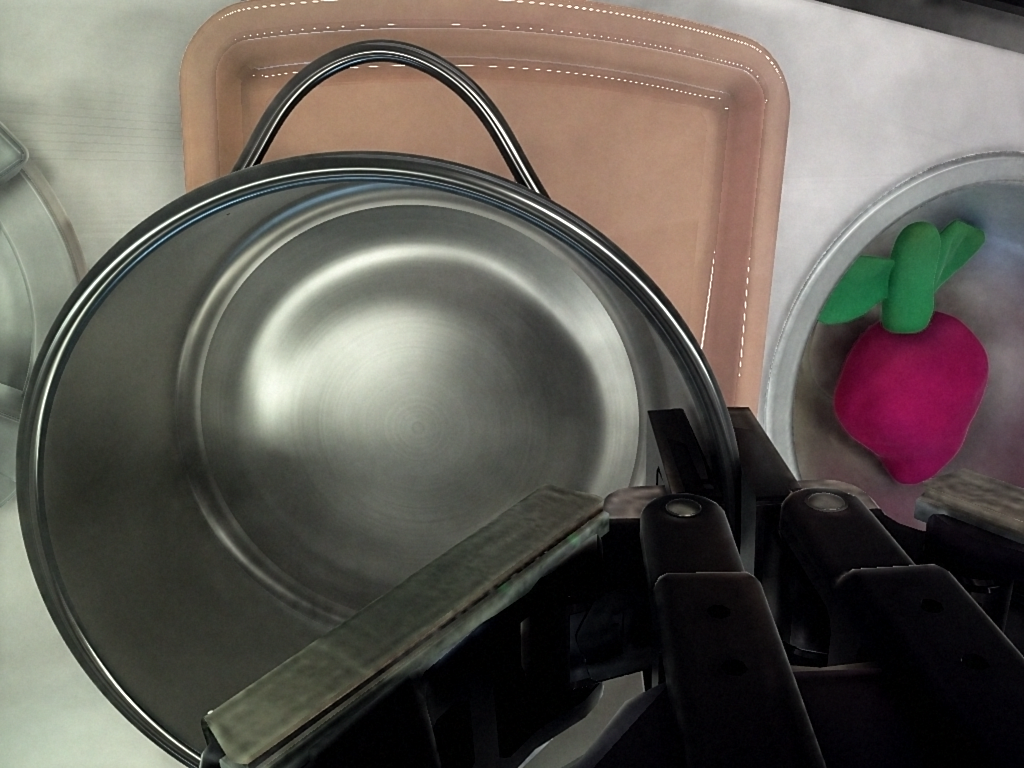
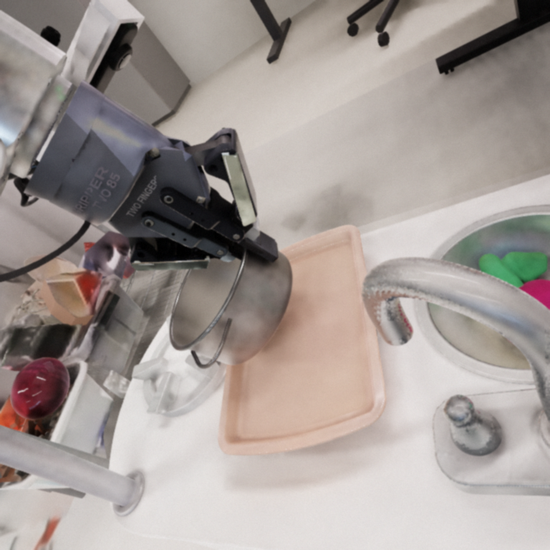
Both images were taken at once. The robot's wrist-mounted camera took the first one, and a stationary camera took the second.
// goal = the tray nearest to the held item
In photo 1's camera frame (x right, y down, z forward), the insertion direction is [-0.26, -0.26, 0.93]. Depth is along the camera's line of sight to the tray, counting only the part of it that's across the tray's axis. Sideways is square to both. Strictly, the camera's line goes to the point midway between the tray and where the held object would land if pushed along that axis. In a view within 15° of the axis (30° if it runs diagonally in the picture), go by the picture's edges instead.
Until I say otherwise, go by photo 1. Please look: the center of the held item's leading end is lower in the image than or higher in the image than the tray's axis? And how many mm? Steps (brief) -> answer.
Leading end at (418, 426), tray at (500, 442)
Gap along the axis ≈ 25.2 mm
Pushed straight in, it lands at (402, 396)
Its miss has a component of 54.6 px toward the top of the picture
Scale that way ≈ 3.67 px/mm
Offset = 54.6 / 3.67 = 14.9 mm
Answer: 14.9 mm higher

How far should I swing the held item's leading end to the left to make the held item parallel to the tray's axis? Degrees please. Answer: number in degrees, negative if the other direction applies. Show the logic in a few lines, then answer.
Leading end at (418, 426)
50 mm back along its center line: (378, 521)
If it were straight, that would be at (464, 513)
The difference has a component of 84.6 px to the left
At about 5.74 px/mm, that's 84.6 / 5.74 = 14.7 mm
Its back end leans asin(14.7 / 50) = 17° that way, so its leading end points to the right
Answer: 17

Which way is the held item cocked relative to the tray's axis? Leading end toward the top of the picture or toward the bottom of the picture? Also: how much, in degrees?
1° up

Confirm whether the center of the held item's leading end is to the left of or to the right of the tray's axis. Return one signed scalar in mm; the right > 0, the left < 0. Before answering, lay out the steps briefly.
Leading end at (418, 426), tray at (500, 442)
Gap along the axis ≈ 25.2 mm
Pushed straight in, it lands at (402, 396)
Its miss has a component of 97.2 px to the left
Scale that way ≈ 3.8 px/mm
Offset = 97.2 / 3.8 = 25.6 mm
Answer: -25.6
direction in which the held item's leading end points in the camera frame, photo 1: [0.04, -0.28, 0.96]
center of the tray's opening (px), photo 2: (293, 325)
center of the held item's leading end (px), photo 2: (255, 308)
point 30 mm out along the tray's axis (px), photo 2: (275, 308)
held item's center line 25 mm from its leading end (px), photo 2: (233, 297)
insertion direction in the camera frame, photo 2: [0.55, 0.58, 0.60]
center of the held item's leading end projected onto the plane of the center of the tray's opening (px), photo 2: (270, 321)
